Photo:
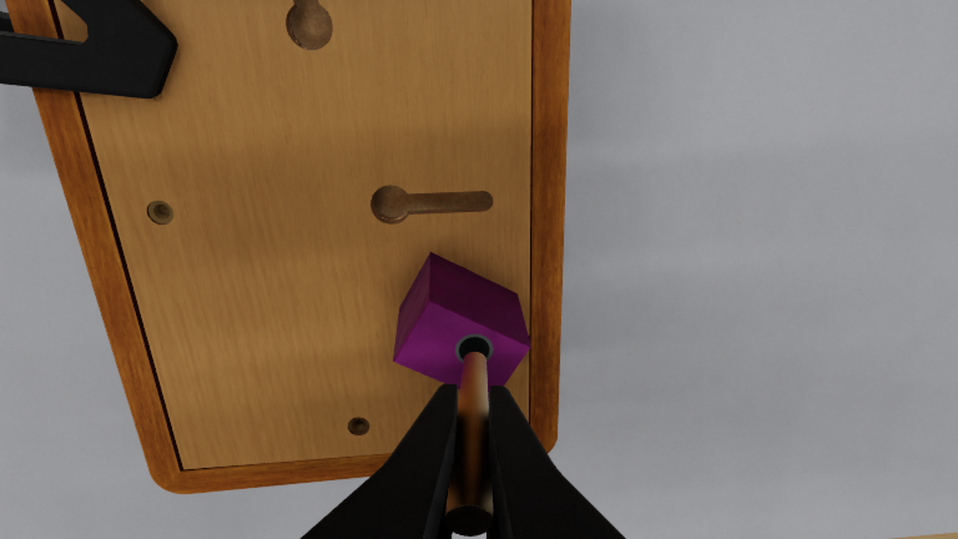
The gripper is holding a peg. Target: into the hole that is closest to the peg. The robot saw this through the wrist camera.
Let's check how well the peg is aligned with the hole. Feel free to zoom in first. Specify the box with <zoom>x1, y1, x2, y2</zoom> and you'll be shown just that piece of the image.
<zoom>380, 320, 540, 480</zoom>
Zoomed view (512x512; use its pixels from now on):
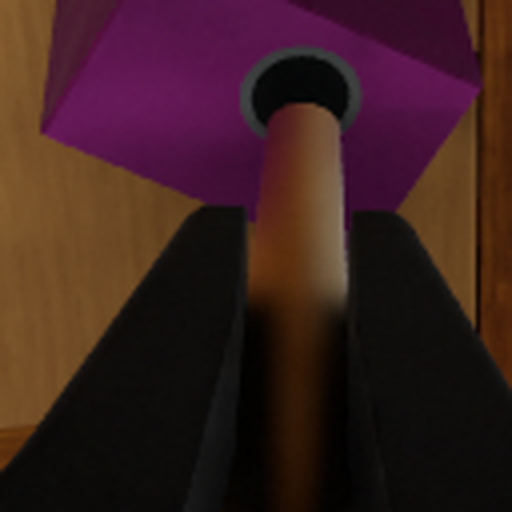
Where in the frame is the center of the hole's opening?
(300, 98)
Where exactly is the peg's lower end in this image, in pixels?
(303, 132)
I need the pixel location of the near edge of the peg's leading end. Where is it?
(300, 102)
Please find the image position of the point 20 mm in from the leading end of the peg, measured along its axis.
(295, 342)
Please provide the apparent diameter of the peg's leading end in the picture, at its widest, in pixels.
75
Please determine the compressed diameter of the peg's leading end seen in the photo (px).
59
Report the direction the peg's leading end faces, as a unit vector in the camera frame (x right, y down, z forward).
[0.02, -0.49, 0.87]
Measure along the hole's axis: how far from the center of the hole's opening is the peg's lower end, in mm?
5.5 mm
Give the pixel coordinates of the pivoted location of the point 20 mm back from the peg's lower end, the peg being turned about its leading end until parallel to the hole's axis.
(322, 323)
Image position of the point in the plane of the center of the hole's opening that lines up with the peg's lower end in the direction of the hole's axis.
(299, 89)
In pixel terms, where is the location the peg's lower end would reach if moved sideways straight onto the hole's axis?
(305, 141)
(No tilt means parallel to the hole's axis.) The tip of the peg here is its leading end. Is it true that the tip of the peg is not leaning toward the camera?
No
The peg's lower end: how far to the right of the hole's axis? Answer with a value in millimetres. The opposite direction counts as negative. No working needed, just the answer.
0.0
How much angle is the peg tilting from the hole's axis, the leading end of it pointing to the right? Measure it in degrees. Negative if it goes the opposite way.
+5
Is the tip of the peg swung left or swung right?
It's swung right.
